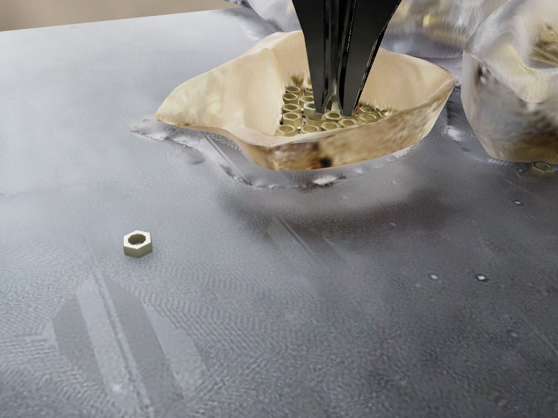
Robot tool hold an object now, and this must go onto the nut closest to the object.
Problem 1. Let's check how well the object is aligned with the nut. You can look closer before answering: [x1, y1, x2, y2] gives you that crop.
[290, 80, 390, 180]
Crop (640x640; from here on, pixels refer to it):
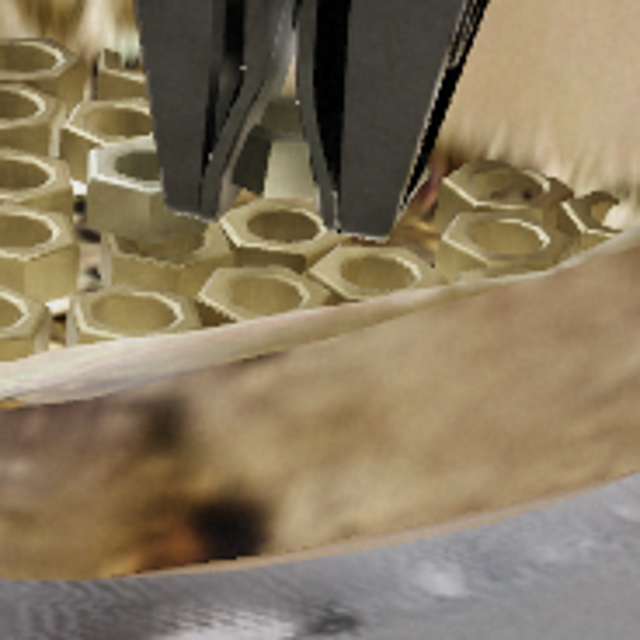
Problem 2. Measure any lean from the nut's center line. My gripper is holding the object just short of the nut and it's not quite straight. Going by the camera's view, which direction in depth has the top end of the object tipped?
Away from the camera
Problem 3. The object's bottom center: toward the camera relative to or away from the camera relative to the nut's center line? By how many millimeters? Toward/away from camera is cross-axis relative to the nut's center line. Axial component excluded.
0.3 mm toward
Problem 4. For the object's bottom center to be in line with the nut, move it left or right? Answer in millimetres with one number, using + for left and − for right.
0.1
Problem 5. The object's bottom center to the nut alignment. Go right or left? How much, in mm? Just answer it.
0.1 mm left
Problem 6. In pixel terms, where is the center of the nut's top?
(264, 292)
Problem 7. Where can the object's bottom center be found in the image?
(279, 175)
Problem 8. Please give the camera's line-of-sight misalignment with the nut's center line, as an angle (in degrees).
64
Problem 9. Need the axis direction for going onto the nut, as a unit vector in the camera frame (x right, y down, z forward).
[-0.04, 0.81, 0.59]
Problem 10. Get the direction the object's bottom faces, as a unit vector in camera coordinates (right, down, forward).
[-0.09, 0.83, 0.55]
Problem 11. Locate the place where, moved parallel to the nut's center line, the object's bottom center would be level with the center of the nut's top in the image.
(265, 295)
